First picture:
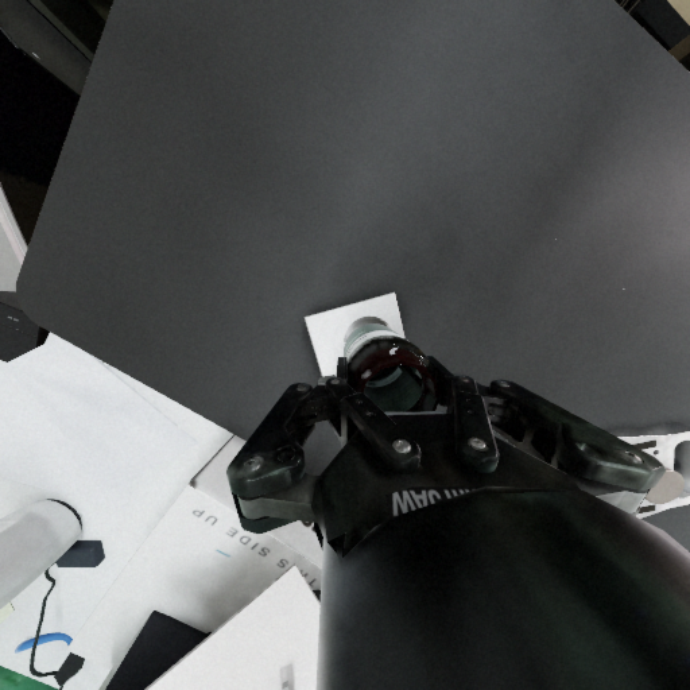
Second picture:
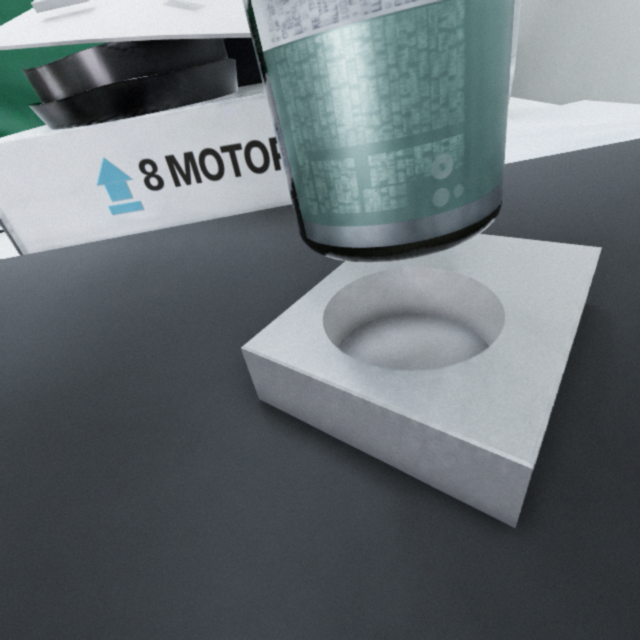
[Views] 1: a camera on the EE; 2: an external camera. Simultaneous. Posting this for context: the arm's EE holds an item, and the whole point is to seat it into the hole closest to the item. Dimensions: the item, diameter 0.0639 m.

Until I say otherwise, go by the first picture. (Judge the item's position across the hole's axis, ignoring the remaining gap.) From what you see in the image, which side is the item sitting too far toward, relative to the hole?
The left
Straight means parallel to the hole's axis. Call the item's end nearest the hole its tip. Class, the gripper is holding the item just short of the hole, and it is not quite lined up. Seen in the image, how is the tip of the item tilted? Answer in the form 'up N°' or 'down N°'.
up 3.1°
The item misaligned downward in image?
Yes
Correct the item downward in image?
No
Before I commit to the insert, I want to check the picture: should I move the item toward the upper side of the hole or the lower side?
Move it toward the upper side in the picture.
